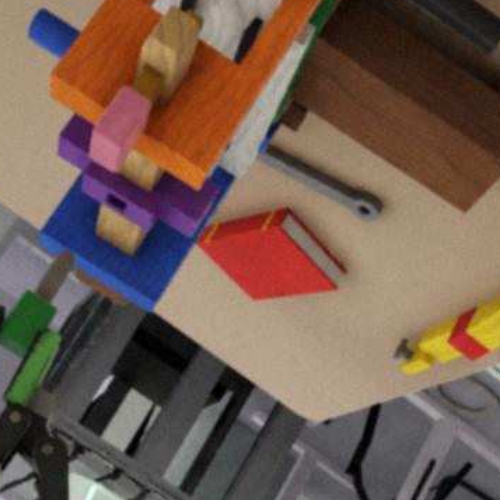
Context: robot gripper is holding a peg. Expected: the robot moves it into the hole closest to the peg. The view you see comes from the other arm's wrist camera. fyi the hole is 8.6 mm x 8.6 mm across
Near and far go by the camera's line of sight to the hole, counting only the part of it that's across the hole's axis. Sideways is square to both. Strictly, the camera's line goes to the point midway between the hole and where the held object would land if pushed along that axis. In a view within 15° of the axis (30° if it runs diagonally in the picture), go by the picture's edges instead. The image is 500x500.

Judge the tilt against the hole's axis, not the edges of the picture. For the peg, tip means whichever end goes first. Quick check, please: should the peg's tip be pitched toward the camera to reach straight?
Yes
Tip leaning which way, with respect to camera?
Away from the camera.
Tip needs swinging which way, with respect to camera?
Toward the camera.
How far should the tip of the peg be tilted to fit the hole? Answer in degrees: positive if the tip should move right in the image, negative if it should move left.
+3°
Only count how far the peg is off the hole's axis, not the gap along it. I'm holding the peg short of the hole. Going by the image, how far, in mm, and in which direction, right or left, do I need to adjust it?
4.8 mm, right
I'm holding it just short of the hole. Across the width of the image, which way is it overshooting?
To the left.
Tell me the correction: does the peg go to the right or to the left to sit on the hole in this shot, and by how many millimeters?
To the right, 4.8 millimeters
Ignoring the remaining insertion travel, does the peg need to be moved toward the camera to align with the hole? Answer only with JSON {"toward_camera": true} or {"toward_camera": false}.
{"toward_camera": true}
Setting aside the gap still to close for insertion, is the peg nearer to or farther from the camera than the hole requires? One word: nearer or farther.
farther
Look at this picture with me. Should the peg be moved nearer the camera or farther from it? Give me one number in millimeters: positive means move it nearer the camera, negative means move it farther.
+3.9 mm
